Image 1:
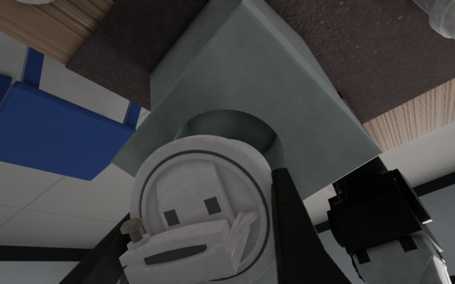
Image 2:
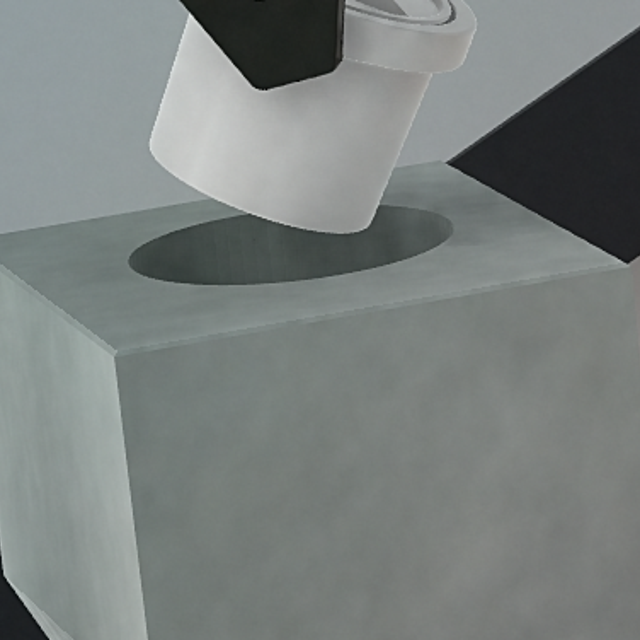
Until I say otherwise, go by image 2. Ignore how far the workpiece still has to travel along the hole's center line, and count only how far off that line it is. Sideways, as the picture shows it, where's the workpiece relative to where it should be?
Too far left

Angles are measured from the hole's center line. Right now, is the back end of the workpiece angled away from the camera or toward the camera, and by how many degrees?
Toward the camera, 5 degrees

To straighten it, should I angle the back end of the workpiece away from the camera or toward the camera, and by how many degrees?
Away from the camera, 5 degrees

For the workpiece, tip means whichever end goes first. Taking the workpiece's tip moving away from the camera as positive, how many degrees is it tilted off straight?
5°

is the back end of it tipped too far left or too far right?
right

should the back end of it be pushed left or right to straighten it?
left

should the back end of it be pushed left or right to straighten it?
left
